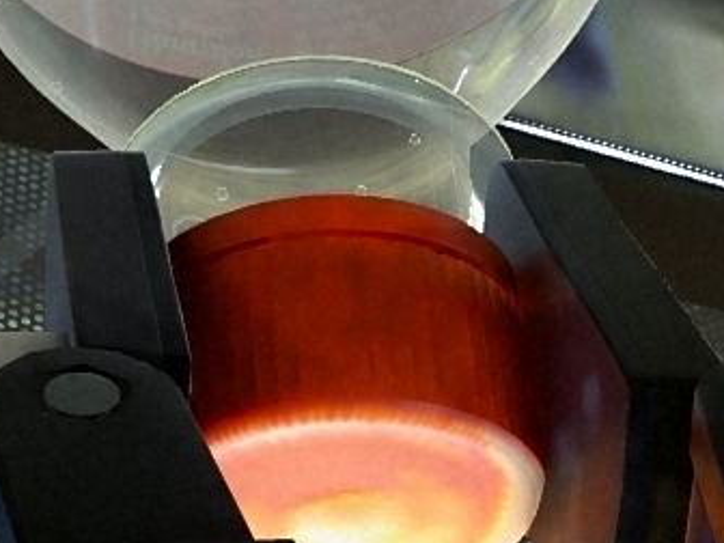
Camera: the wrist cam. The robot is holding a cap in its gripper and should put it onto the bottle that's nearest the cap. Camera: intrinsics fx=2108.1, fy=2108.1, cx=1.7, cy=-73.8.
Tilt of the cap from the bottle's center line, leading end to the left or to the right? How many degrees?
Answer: 0°
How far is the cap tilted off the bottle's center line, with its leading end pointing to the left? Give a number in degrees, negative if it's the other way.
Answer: 0
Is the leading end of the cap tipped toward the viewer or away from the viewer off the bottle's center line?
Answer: toward
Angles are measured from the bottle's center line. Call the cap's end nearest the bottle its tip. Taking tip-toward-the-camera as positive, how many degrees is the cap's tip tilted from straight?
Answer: 11 degrees
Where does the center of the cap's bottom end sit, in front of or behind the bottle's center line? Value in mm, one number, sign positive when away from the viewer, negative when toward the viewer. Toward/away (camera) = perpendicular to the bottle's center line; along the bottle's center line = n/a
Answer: -0.3
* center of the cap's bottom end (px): x=319, y=310
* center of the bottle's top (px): x=312, y=229
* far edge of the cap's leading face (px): x=328, y=410
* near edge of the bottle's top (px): x=297, y=68
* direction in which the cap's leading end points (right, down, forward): [0.02, -0.73, 0.68]
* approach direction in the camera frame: [0.06, -0.59, 0.81]
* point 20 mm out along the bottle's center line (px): x=330, y=426
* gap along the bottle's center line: 8.9 mm
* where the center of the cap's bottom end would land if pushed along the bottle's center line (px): x=312, y=226
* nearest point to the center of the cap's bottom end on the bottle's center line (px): x=319, y=312
